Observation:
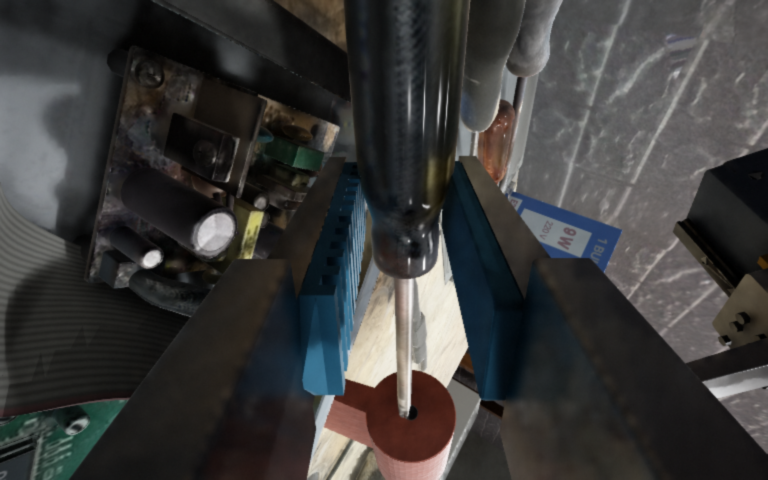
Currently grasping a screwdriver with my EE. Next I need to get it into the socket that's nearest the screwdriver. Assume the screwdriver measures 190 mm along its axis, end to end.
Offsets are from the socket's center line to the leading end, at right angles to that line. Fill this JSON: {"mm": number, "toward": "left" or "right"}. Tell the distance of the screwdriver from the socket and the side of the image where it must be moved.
{"mm": 2.8, "toward": "right"}
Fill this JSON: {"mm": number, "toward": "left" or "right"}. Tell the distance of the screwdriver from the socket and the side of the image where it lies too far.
{"mm": 2.8, "toward": "left"}
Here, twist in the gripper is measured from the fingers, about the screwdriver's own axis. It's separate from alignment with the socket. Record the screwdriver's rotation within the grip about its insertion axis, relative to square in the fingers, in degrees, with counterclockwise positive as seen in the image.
-14°
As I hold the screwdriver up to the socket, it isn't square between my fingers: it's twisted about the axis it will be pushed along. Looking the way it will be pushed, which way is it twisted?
Clockwise
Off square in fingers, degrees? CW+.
+14°
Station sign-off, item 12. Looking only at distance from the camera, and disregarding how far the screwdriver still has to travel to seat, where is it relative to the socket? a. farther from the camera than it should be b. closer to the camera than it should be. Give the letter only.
b
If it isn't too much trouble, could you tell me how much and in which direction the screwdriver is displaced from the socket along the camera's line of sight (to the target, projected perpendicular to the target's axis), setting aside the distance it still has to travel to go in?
4.9 mm toward the camera
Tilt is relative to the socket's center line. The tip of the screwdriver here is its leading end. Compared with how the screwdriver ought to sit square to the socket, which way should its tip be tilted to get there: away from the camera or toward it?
Away from the camera
